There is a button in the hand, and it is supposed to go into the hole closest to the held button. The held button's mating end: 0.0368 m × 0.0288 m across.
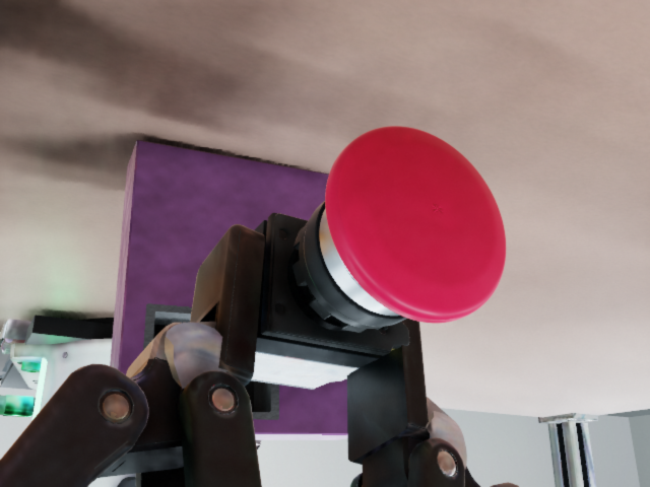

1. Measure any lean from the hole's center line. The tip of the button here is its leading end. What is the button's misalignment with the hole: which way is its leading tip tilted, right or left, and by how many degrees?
Left, 4 degrees
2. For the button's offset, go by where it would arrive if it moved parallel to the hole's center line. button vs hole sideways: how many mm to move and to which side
4.8 mm, left
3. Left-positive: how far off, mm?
-4.8 mm
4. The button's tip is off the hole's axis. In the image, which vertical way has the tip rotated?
Down
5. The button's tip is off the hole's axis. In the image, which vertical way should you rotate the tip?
Up
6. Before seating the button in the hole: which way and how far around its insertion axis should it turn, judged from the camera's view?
counterclockwise 5°
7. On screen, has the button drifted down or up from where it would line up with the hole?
Up
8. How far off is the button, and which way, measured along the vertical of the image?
3.4 mm toward the top
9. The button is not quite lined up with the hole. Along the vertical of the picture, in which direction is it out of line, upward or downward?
Upward
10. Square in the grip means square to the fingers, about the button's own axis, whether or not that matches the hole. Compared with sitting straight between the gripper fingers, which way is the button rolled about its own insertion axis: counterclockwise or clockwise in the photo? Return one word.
counterclockwise
